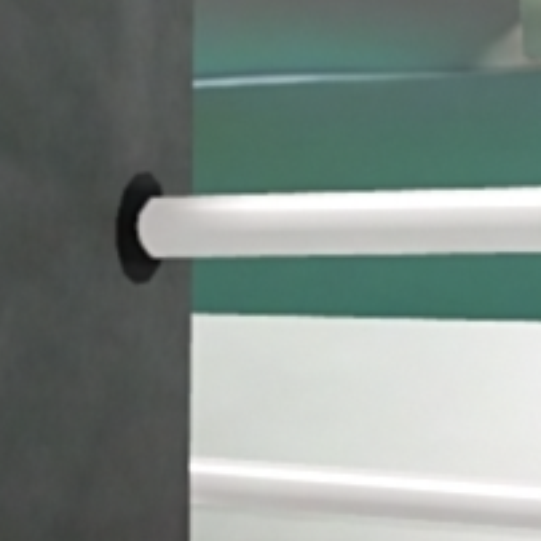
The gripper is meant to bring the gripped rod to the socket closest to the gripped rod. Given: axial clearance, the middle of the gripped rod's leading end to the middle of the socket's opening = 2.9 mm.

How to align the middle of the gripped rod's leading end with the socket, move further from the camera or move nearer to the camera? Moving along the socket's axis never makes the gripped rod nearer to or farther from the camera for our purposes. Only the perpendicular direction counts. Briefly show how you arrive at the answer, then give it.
Leading end at [148, 227], socket at [142, 228]
Gap along the axis ≈ 2.9 mm
Pushed straight in, it lands at [115, 226]
Its miss has a component of 26.9 px nearer to the camera
Scale that way ≈ 5.77 px/mm
Offset = 26.9 / 5.77 = 4.7 mm
=> Further
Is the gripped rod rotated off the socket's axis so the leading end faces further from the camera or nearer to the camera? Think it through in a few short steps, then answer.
If it were straight, the gripped rod would be seen about 64° from end-on
It's seen about 62° from end-on
Its tail end leans 64 - 62 = 2° nearer to the camera, so its leading end points further from the camera
=> Further
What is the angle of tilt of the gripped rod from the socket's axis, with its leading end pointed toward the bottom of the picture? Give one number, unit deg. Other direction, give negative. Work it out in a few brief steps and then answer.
Leading end at [148, 227]
20 mm back along its center line: [387, 222]
If it were straight, that would be at [390, 237]
The difference has a component of 14.2 px toward the top of the picture
At about 13.29 px/mm, that's 14.2 / 13.29 = 1.1 mm
Its tail end leans asin(1.1 / 20) = 3° that way, so its leading end points toward the bottom of the picture
=> 3
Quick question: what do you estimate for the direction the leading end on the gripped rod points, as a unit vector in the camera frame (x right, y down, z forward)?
[-0.96, 0.03, 0.29]
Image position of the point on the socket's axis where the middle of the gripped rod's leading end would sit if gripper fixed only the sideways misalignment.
[174, 229]
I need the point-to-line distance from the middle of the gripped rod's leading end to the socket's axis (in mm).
4.7
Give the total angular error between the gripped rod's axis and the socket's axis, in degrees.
4
